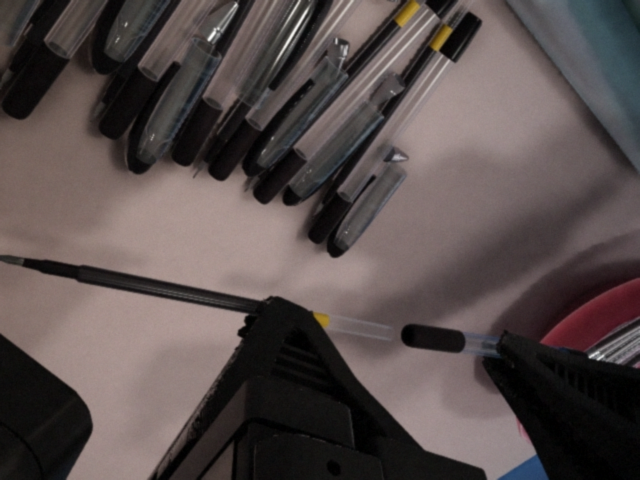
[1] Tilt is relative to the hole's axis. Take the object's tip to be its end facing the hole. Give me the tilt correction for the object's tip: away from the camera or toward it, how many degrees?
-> Toward the camera, 3°
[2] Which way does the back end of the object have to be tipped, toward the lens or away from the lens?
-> Away from the lens
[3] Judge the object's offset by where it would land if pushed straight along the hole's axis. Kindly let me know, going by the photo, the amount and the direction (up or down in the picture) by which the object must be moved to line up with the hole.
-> Up, 0.7 mm
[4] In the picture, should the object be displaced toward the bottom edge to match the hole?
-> No
